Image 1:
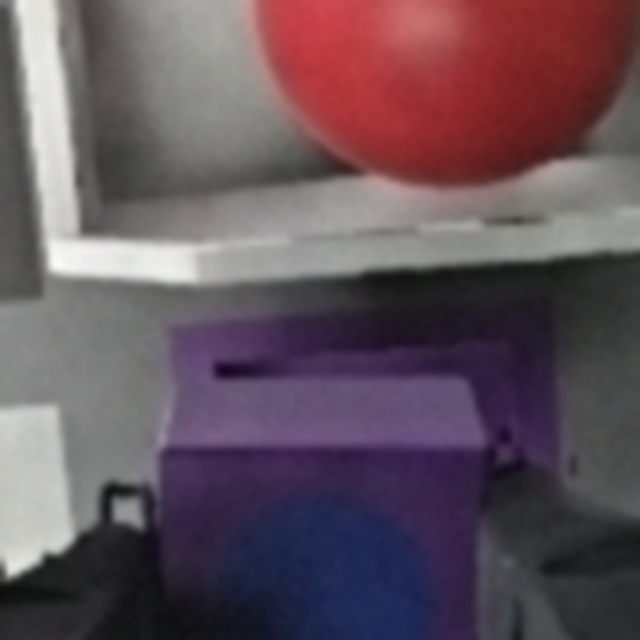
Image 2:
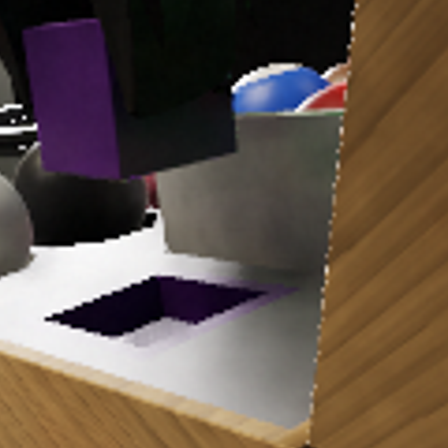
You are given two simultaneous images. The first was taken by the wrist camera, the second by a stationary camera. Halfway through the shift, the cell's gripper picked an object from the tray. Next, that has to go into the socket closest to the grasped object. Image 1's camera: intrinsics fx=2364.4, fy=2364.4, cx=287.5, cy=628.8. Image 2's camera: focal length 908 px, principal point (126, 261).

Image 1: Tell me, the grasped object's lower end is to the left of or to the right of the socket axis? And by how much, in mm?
4.1 mm left
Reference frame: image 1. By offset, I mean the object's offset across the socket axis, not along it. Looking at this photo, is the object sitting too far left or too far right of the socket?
It's sitting too far left.
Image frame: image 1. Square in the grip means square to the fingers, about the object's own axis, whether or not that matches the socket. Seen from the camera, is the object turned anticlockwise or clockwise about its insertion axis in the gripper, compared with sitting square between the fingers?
Clockwise
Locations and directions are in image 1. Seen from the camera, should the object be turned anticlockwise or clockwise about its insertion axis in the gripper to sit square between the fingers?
Anticlockwise
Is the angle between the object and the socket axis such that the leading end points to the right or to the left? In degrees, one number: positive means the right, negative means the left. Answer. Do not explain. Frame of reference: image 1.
-1
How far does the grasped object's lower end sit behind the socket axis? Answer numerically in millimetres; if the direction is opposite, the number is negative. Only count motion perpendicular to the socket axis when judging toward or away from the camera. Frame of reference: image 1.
-4.4
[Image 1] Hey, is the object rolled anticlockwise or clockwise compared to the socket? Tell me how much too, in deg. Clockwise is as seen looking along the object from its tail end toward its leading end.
3° clockwise
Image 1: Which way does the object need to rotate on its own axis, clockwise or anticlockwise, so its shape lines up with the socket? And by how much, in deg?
3° anticlockwise
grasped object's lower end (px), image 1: (321, 518)
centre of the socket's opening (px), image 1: (372, 495)
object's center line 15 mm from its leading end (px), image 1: (323, 574)
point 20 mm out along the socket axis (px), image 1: (374, 568)
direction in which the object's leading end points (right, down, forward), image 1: [0.01, -0.31, 0.95]
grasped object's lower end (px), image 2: (138, 163)
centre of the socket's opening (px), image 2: (151, 306)
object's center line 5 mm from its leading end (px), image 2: (135, 130)
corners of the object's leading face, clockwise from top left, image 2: (41, 172), (152, 147), (240, 153), (122, 182)
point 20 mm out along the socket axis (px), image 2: (132, 178)
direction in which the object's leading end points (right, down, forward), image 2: [0.12, 0.96, 0.25]
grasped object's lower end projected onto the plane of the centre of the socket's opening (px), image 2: (158, 294)
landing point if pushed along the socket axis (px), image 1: (325, 445)
